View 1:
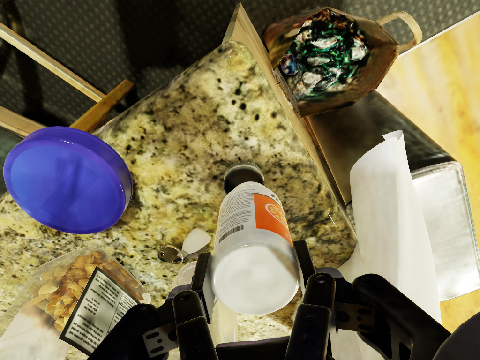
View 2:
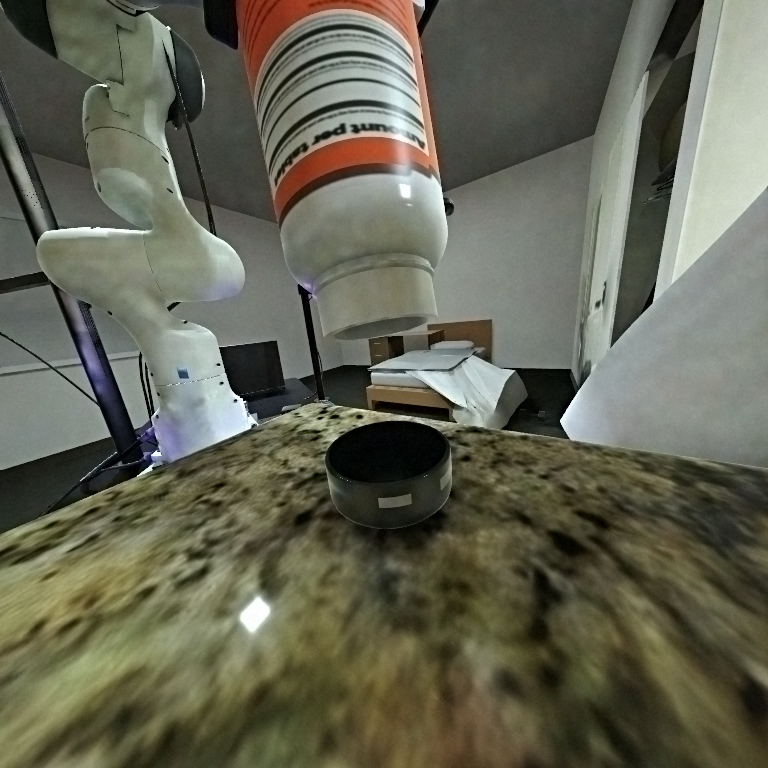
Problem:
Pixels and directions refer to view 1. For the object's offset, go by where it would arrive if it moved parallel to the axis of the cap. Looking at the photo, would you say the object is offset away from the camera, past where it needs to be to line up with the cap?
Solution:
No
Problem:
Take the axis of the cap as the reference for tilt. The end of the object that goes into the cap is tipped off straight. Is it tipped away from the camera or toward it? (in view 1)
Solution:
away
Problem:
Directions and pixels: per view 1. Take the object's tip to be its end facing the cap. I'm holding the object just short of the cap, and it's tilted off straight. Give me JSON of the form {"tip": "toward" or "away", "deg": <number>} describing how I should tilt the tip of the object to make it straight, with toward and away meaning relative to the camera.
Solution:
{"tip": "toward", "deg": 12}
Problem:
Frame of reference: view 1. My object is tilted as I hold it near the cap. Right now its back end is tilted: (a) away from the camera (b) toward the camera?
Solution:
b
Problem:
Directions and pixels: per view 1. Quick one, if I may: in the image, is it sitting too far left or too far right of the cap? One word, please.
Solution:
right
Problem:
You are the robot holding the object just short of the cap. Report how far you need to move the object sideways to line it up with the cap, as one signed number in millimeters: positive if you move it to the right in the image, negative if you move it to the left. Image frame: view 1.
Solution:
-6.0 mm
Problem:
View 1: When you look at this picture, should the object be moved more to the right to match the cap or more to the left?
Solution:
left
